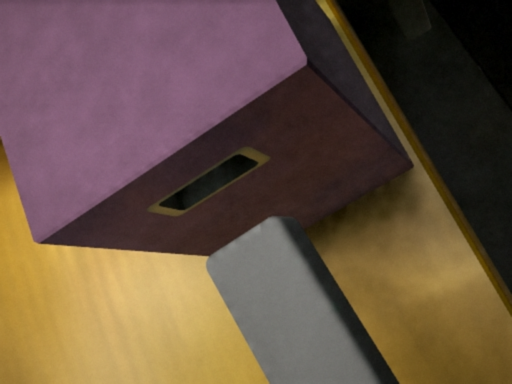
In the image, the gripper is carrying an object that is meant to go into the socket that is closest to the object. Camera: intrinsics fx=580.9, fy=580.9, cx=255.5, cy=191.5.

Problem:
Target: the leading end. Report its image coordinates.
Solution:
(245, 235)

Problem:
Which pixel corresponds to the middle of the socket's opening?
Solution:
(209, 183)

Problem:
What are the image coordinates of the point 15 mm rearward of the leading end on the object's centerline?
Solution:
(290, 313)

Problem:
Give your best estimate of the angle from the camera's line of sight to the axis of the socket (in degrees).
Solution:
68.8

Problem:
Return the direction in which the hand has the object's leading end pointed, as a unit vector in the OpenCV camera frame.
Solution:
[-0.49, -0.81, 0.31]

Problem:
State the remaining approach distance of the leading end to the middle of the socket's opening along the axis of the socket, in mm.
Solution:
10.4 mm

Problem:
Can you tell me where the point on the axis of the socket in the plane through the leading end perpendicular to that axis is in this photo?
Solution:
(232, 237)

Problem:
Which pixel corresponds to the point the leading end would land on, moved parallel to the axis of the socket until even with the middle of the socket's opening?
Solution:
(221, 182)

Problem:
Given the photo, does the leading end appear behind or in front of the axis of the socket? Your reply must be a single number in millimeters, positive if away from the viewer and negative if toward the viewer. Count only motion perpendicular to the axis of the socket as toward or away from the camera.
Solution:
+1.6

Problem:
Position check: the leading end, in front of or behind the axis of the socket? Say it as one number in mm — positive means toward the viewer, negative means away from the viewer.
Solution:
-1.6

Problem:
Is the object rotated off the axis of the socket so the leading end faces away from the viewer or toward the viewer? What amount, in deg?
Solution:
0.1° away

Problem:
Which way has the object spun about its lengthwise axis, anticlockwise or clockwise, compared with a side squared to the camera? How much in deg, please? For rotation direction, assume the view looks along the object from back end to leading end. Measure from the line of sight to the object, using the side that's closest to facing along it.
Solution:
25.1° anticlockwise

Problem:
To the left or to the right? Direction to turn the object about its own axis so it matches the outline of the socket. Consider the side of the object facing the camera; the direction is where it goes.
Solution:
Right

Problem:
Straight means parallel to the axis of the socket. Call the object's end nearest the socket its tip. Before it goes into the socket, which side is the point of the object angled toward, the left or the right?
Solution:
It's angled toward the left.

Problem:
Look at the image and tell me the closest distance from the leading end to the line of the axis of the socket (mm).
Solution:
2.6
